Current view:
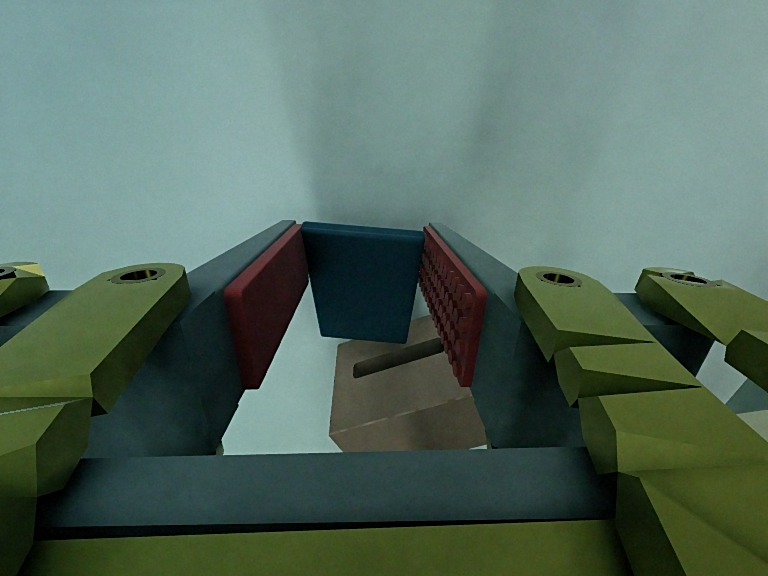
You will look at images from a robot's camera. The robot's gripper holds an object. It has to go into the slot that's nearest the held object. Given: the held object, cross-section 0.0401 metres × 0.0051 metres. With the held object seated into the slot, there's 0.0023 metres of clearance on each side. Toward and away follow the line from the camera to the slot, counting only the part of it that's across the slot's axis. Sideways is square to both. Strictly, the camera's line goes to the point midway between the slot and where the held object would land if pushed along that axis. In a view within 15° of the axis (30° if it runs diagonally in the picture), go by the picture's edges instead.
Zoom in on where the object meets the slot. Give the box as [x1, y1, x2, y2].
[230, 150, 510, 430]
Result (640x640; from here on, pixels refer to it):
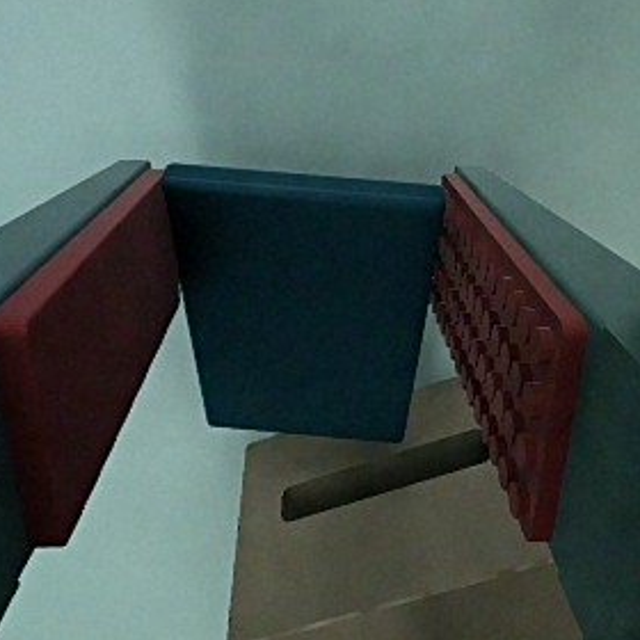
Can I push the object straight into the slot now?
Not yet. Tilt the object's back end 16.2° left and 21.5° farther from the camera, pivoting on its leading end. Turn it 10.0° counterclockwise, as seen from its back end. Move the object 9.0 mm right and 9.5 mm closer to the camera. Then slide it straight in.
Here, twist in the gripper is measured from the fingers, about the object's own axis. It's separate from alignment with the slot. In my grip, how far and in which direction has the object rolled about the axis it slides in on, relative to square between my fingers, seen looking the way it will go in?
6.3° clockwise
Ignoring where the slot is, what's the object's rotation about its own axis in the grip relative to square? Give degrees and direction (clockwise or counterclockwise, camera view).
6.3° clockwise
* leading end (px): (306, 427)
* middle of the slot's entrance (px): (382, 475)
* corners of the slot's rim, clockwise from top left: (282, 488), (482, 426), (492, 460), (280, 524)
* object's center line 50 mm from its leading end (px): (304, 245)
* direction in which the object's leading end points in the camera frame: [-0.04, 0.67, 0.74]
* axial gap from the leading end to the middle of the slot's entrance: 12.8 mm
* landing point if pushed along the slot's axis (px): (329, 468)
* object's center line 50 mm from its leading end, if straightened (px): (189, 221)
